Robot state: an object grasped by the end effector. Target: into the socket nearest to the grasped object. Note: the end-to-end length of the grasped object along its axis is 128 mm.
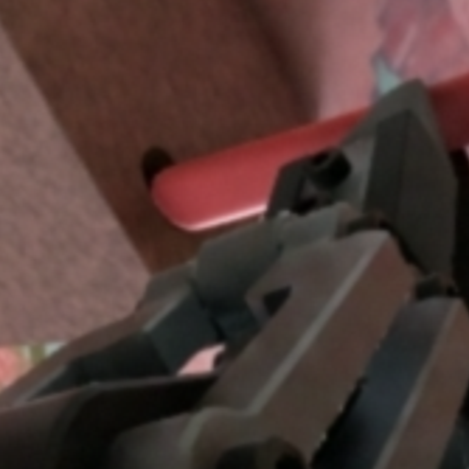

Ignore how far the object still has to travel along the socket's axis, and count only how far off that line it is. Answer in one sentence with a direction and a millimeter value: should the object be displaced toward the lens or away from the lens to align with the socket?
It should be displaced 9.0 mm away from the lens.

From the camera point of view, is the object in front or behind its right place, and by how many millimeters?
In front, 9.0 mm

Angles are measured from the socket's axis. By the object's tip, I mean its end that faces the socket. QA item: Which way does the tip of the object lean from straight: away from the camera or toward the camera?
The tip leans 5° away from the camera.

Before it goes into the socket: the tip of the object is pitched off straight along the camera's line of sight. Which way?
Away from the lens

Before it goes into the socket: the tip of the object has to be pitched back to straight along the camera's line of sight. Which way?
Toward the lens

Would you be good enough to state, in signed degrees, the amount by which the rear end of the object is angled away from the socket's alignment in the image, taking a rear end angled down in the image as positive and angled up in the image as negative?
-3°

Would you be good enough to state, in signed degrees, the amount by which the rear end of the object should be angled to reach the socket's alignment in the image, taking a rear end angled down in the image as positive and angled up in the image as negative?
+3°

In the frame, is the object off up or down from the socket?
down
